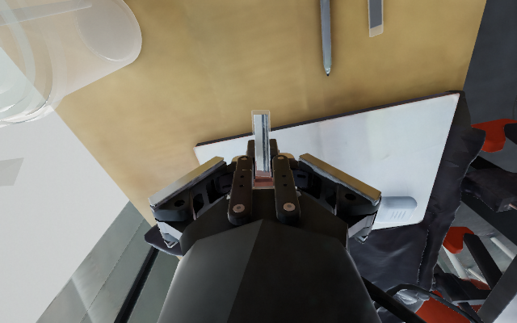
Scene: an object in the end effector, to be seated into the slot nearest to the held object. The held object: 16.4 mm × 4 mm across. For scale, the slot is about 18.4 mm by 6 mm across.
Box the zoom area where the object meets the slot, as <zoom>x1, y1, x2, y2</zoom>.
<zoom>210, 120, 310, 220</zoom>
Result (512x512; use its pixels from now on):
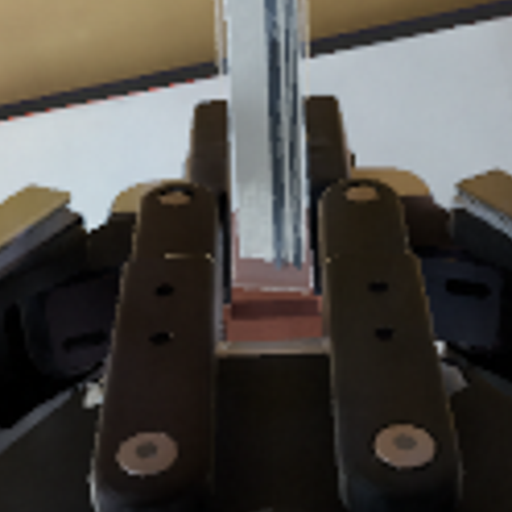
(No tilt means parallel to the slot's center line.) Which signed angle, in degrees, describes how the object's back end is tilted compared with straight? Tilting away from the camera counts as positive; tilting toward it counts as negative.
+7.2°
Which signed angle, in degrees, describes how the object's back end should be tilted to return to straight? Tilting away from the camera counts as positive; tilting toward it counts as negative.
-7.2°
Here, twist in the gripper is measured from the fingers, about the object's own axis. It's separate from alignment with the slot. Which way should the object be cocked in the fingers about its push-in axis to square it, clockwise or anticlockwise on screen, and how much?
anticlockwise, 12.1°
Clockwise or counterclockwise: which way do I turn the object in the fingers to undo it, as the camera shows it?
counterclockwise
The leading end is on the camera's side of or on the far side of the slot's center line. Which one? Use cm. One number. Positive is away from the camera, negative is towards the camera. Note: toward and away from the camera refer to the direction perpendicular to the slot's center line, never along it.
+0.21
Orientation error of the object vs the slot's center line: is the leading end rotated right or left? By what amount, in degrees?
0.4° right
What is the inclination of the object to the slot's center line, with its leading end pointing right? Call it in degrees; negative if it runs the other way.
+0.4
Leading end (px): [272, 286]
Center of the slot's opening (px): [274, 309]
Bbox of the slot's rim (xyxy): [229, 298, 320, 320]
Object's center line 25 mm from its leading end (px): [267, 172]
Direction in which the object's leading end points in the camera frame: [0.05, 0.90, 0.43]
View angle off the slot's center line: 52.0°
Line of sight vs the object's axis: 60.5°
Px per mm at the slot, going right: 4.9
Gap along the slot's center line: 0.42 cm
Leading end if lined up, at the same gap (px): [274, 292]
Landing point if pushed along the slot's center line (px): [273, 303]
